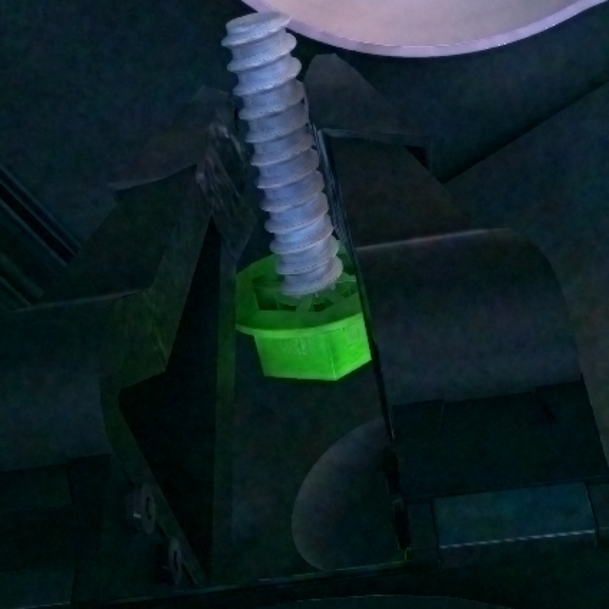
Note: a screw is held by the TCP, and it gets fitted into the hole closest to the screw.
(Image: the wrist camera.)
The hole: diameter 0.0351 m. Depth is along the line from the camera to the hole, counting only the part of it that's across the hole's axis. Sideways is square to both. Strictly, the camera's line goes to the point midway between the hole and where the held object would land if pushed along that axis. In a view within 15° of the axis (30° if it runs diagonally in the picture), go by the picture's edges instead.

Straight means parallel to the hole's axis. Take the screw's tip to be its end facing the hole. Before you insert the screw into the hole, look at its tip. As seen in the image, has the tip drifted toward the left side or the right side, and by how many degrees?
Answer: The left side, 23 degrees
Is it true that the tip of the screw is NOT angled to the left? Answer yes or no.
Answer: no
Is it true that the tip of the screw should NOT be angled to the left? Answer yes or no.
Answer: yes
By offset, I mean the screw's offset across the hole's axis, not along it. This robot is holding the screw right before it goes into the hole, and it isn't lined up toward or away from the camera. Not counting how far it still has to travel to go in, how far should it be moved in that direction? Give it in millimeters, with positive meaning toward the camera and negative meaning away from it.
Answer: +5.1 mm
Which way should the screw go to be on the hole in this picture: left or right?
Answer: left
